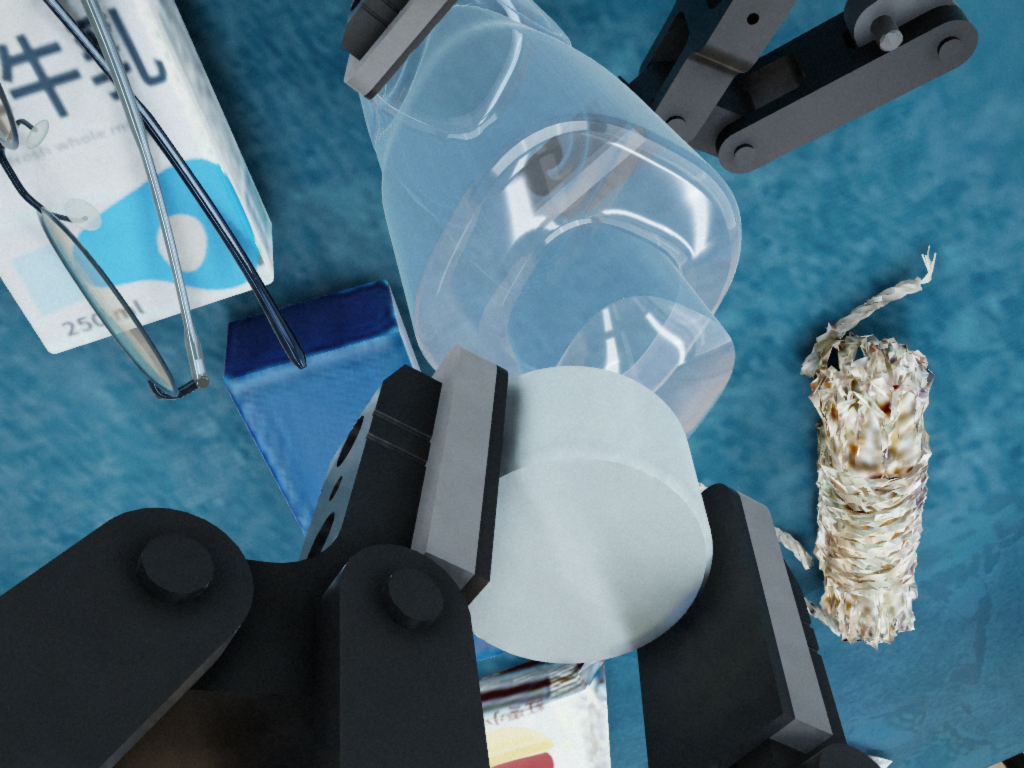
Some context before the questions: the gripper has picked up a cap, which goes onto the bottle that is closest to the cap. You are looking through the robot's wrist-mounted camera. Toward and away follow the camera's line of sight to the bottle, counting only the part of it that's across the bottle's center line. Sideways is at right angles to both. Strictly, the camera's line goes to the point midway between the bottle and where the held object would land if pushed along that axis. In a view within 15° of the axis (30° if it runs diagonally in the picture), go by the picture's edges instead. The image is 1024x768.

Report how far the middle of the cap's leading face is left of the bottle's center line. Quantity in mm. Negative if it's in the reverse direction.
14.2
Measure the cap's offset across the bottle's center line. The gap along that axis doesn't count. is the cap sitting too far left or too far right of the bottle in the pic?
too far left
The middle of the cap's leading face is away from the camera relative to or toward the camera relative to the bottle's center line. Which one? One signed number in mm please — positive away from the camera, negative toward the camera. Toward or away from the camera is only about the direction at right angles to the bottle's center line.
4.2
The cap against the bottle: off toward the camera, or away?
away
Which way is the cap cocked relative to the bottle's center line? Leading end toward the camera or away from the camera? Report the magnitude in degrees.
Away, 7 degrees
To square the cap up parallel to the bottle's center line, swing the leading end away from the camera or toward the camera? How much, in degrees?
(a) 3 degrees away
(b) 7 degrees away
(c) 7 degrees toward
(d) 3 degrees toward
c
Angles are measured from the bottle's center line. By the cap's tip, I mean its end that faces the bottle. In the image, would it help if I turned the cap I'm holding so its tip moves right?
No
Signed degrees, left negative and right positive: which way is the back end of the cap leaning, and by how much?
-11°
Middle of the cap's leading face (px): [566, 475]
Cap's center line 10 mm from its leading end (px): [569, 523]
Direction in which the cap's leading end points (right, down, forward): [0.01, -0.53, 0.85]
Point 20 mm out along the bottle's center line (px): [693, 478]
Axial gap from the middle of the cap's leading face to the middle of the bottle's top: 4.8 mm
